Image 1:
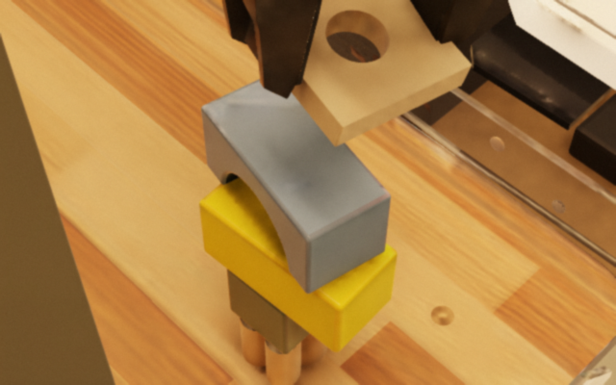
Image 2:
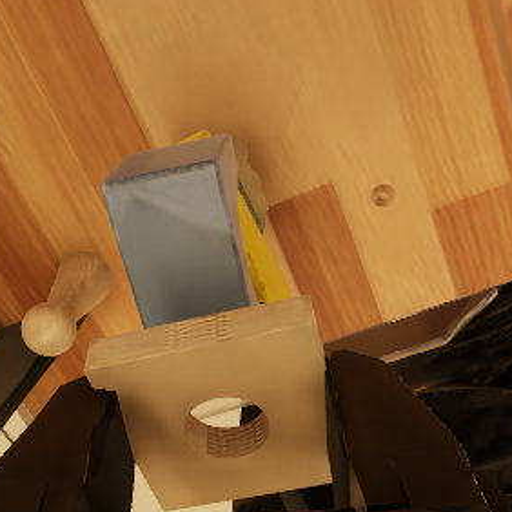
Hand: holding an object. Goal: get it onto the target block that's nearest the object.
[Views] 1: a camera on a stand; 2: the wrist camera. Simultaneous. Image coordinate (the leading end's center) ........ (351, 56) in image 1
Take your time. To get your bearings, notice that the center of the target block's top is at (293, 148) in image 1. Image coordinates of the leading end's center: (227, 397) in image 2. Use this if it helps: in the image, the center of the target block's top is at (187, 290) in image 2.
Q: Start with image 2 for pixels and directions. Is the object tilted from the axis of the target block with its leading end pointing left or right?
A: left
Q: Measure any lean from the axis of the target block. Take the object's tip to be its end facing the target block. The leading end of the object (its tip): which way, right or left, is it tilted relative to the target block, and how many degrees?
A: Left, 9°
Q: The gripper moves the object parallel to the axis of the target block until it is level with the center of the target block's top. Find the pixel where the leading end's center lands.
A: (244, 314)
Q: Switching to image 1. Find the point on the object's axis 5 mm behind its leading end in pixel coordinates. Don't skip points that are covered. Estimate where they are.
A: (355, 45)
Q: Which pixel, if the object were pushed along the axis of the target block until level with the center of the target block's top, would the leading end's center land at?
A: (345, 150)
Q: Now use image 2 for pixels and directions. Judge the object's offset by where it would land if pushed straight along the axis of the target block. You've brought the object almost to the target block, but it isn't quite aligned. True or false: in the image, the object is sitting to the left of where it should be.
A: False
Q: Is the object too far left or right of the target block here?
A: right
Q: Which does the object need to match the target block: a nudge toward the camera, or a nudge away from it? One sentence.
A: It needs a nudge toward the camera.
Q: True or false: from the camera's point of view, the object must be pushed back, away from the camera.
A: False
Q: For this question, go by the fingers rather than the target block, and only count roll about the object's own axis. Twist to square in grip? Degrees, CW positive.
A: +10°
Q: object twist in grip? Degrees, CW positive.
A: -10°
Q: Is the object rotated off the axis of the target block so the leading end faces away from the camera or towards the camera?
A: towards
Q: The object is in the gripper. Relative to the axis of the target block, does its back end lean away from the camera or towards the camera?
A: away
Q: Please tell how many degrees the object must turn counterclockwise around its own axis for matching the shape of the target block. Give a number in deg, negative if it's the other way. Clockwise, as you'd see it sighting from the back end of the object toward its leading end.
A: -3
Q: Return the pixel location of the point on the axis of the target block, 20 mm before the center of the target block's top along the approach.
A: (174, 325)
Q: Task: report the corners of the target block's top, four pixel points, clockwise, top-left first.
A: (96, 183), (218, 158), (267, 383), (162, 397)
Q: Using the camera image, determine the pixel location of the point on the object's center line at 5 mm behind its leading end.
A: (228, 413)
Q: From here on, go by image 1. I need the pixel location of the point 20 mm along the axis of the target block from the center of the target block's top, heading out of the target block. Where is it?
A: (292, 103)
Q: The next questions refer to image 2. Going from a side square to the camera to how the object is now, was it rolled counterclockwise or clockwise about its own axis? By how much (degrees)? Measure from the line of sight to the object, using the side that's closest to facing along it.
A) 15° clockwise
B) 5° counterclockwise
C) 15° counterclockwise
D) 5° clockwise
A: C
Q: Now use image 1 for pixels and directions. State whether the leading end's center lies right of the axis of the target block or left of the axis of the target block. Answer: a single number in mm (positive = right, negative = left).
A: 16
